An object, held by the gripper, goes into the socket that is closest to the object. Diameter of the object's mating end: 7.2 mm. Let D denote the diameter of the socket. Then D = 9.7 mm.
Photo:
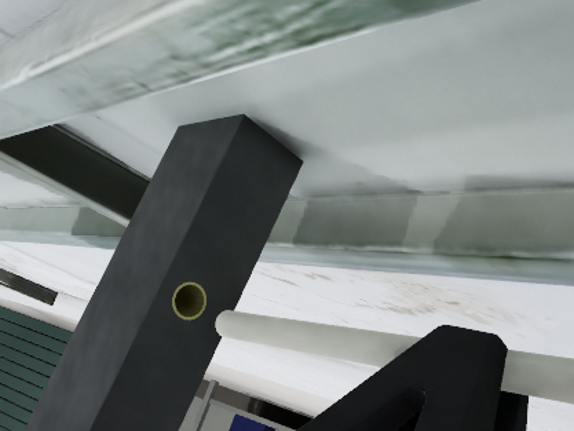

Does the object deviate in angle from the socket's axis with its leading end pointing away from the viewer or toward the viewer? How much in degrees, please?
toward, 1°

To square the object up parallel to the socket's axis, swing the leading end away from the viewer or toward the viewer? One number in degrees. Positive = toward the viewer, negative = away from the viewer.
-1

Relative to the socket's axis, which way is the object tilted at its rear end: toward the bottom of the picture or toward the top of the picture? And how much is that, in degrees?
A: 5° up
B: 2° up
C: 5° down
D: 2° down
B

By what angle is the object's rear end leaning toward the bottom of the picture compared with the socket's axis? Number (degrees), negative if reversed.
-2

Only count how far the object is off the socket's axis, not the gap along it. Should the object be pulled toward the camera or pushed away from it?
pushed
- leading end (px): [226, 323]
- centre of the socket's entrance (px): [189, 301]
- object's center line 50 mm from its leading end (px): [354, 344]
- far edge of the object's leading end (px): [237, 325]
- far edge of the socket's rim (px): [203, 304]
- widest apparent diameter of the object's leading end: 28 px
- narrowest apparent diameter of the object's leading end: 23 px
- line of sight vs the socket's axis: 29°
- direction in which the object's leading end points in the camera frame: [-0.66, -0.09, 0.75]
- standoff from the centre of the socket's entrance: 31 mm
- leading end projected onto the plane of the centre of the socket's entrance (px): [169, 311]
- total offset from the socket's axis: 7 mm
